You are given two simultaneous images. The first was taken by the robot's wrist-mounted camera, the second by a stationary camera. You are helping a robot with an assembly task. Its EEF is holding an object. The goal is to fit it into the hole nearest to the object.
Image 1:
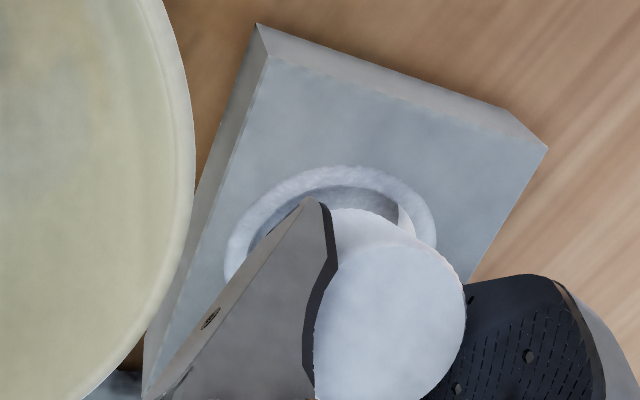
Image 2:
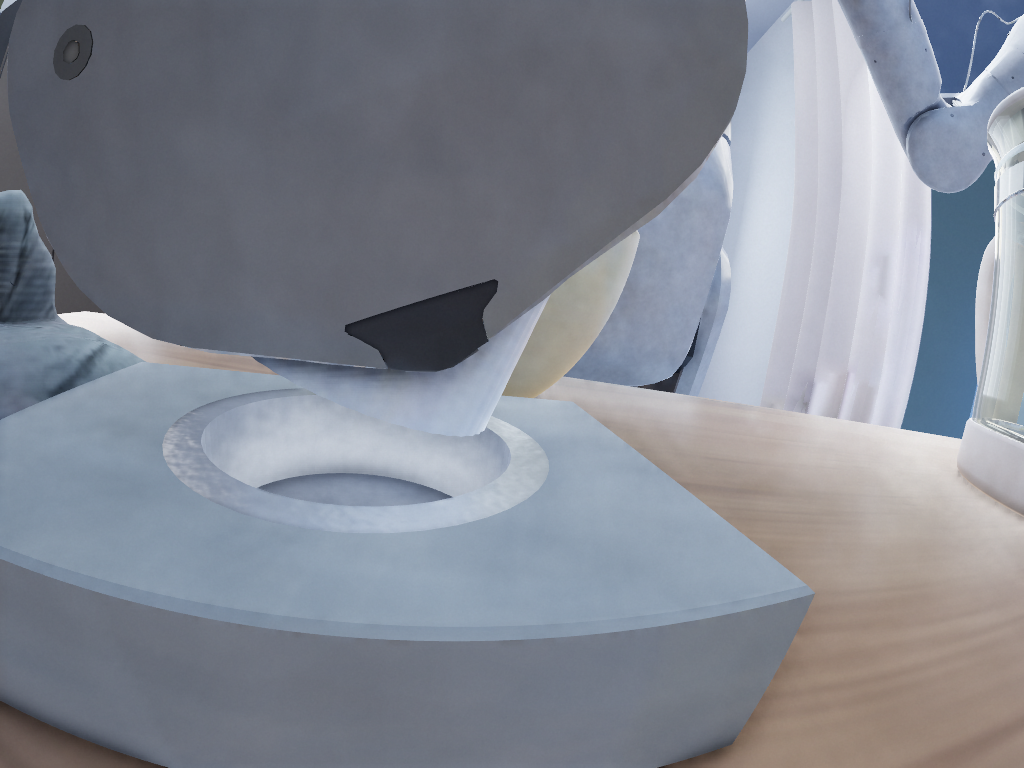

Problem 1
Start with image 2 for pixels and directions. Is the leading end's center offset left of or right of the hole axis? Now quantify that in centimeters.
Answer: 0.08 cm left
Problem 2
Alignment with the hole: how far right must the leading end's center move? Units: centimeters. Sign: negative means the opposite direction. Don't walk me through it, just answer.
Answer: 0.08
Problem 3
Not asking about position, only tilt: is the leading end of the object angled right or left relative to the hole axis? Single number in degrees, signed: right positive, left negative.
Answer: -18
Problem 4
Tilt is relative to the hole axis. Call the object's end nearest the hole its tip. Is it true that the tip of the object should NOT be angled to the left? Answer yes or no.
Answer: yes
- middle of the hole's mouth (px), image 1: (332, 260)
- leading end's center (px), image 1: (340, 288)
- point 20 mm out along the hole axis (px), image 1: (353, 317)
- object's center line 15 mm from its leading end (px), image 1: (366, 314)
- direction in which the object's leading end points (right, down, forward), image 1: [-0.31, -0.23, 0.92]
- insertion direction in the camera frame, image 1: [-0.19, -0.51, 0.84]
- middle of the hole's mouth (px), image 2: (356, 434)
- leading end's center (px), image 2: (354, 363)
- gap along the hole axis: 0.93 cm
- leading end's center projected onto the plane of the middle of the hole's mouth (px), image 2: (350, 434)
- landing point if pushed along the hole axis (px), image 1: (332, 263)
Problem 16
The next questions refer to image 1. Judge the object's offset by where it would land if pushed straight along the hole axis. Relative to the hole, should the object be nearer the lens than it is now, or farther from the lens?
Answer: Nearer
